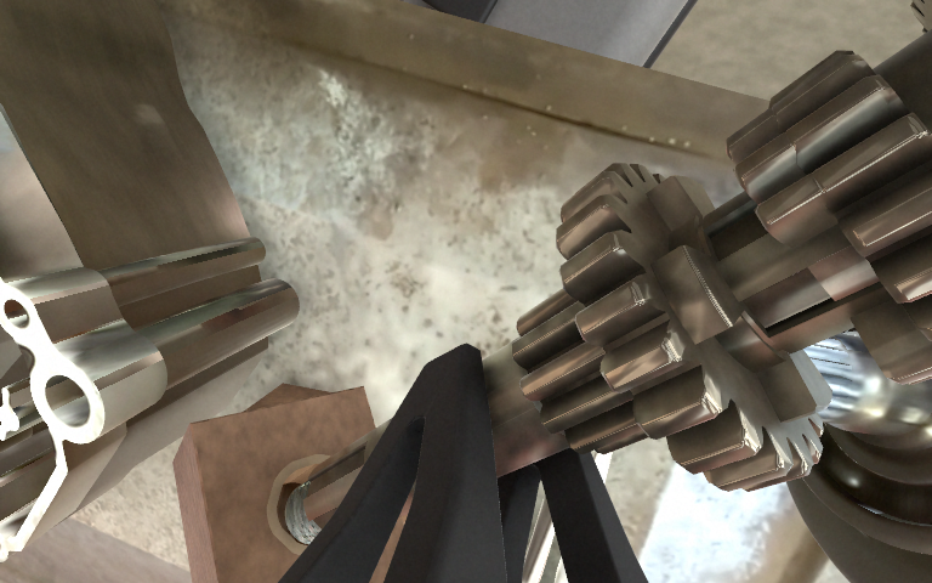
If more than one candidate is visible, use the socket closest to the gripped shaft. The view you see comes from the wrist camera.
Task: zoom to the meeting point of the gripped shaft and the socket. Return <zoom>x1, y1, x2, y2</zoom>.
<zoom>210, 413, 380, 583</zoom>
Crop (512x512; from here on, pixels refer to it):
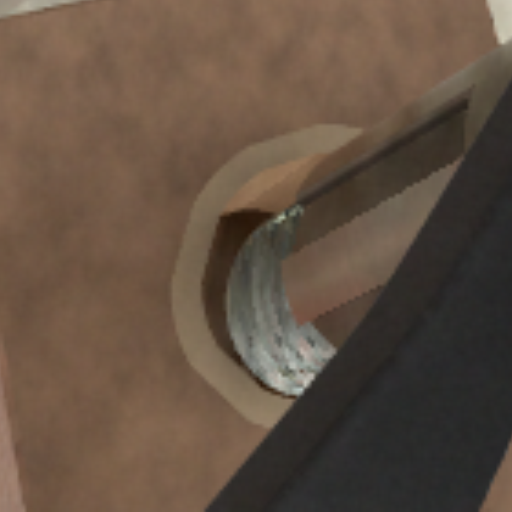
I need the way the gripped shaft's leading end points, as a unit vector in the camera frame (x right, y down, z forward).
[-0.63, 0.49, 0.61]
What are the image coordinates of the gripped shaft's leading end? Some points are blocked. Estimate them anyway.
(307, 301)
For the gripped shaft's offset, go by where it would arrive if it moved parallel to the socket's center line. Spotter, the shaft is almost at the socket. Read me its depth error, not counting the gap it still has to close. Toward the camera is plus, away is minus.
+2.9 mm
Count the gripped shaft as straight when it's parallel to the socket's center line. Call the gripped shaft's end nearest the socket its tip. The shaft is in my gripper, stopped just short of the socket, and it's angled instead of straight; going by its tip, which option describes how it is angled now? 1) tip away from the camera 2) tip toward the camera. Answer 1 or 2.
2
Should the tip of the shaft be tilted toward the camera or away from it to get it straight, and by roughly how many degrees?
Away from the camera, 11°
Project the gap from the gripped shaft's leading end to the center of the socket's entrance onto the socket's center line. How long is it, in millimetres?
2.2 mm
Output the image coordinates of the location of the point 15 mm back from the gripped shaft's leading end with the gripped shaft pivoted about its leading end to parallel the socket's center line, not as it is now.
(357, 276)
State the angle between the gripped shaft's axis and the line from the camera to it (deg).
28°
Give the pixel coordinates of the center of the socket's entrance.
(321, 272)
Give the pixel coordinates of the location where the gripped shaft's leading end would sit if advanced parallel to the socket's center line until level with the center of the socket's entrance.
(301, 304)
